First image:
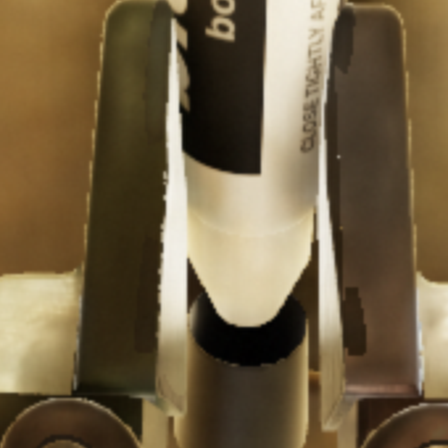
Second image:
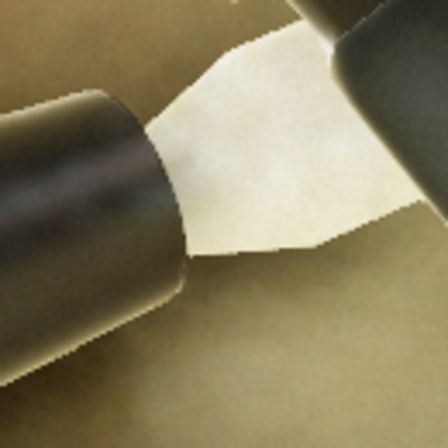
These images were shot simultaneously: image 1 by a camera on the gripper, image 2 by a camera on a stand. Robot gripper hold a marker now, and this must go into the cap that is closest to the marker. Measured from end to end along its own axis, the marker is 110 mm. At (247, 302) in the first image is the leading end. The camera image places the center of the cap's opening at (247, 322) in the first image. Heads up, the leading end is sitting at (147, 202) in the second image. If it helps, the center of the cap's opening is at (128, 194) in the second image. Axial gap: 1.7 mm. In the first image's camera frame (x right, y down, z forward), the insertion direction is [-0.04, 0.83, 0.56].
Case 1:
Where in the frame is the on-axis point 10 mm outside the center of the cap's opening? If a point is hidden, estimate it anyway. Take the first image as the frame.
(251, 267)

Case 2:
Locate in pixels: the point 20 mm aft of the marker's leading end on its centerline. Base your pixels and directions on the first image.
(250, 182)

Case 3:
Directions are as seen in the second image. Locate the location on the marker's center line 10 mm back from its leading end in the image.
(273, 147)

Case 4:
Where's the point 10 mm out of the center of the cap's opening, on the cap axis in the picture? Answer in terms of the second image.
(257, 142)

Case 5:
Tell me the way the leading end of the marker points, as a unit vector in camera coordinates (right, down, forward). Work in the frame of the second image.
[-0.84, 0.36, -0.41]

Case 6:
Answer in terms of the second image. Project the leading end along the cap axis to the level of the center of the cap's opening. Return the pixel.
(125, 211)

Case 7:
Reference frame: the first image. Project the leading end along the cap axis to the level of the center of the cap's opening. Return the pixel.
(246, 311)

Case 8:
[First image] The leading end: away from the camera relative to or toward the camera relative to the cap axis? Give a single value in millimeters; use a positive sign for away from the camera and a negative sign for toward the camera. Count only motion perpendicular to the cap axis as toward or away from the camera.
1.9

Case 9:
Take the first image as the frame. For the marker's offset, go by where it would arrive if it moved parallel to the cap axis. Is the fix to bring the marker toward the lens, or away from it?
Toward the lens, 1.9 mm.

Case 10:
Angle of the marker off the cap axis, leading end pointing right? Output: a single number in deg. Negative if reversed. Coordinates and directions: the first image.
1
